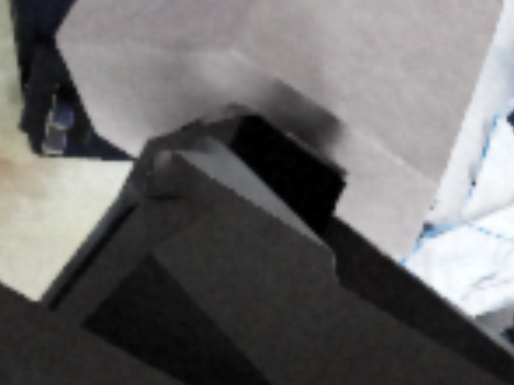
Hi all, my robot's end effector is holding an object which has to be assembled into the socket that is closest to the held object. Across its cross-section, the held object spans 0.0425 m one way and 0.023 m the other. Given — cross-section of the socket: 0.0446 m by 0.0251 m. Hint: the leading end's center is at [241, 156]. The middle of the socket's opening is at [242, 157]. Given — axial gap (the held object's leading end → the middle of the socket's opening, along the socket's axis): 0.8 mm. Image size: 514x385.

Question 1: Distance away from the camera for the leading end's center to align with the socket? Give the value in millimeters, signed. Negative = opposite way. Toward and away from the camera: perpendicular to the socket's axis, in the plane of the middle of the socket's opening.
2.6
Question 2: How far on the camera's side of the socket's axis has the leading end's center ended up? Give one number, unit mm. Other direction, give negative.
2.6
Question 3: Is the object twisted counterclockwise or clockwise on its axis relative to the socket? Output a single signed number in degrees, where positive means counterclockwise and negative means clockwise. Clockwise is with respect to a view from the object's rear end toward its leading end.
-7
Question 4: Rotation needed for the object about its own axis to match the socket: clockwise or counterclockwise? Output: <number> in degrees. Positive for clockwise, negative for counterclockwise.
-7
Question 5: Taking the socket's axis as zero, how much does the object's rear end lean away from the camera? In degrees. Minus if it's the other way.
-1
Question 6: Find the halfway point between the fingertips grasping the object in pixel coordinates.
[251, 204]
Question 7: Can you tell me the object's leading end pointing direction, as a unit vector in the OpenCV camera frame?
[0.43, -0.82, 0.37]
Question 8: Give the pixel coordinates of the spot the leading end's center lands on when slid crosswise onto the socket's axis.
[240, 161]
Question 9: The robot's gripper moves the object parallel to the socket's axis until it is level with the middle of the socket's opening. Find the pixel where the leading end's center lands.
[243, 153]
